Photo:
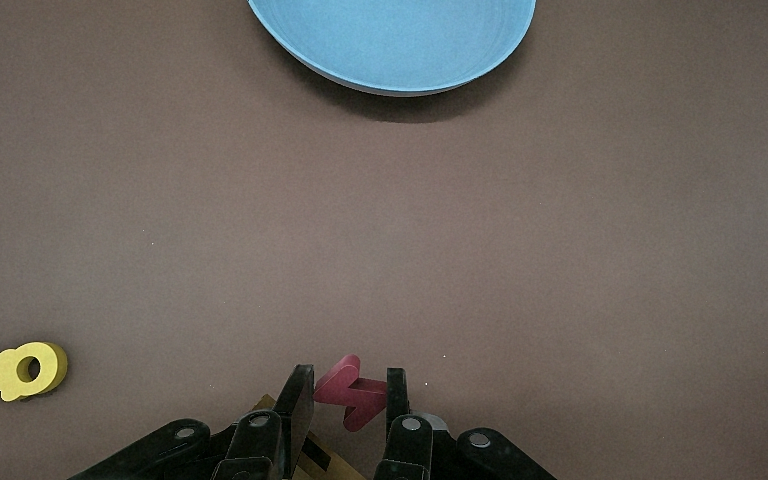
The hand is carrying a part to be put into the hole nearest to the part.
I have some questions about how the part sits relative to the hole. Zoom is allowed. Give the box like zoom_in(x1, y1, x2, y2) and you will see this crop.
zoom_in(250, 300, 430, 480)
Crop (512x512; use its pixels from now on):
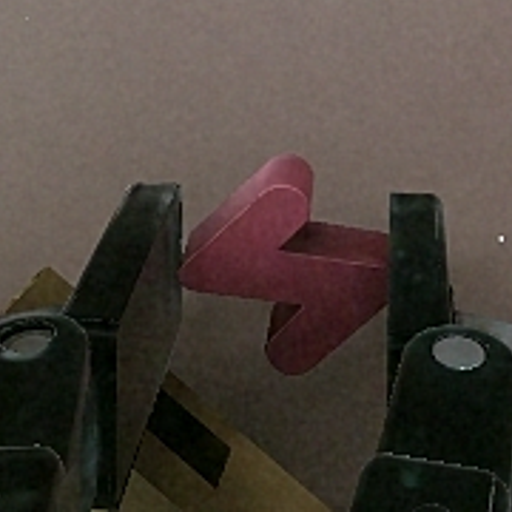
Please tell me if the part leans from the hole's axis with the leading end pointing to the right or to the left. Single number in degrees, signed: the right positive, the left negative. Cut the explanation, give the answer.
-7
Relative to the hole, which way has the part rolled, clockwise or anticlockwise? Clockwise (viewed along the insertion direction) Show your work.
Across its leading end, its midline runs from (175, 263) to (293, 361)
Matched to the hole, that would run from (180, 254) to (290, 372)
So it's rolled about 12° anticlockwise
=> anticlockwise
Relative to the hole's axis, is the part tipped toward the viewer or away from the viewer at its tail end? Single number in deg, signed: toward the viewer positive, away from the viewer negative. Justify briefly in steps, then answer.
If it were straight, the part would be seen about 64° from end-on
It's seen about 59° from end-on
Its tail end leans 64 - 59 = 5° toward the viewer, so its leading end points away from the viewer
=> 5
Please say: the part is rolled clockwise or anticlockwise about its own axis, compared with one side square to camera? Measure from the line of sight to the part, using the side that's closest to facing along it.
anticlockwise
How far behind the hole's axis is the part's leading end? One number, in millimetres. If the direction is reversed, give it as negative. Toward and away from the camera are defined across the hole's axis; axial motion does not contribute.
7.6
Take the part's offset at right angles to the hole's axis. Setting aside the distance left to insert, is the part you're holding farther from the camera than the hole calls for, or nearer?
Farther
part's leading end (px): (235, 313)
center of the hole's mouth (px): (154, 407)
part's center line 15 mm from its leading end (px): (308, 247)
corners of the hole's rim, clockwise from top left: (96, 331), (232, 449), (216, 489), (72, 363)
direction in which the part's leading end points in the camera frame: [-0.70, 0.69, 0.18]
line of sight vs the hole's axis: 59 deg
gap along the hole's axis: 13.7 mm
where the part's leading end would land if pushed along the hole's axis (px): (175, 385)
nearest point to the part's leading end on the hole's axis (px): (216, 332)
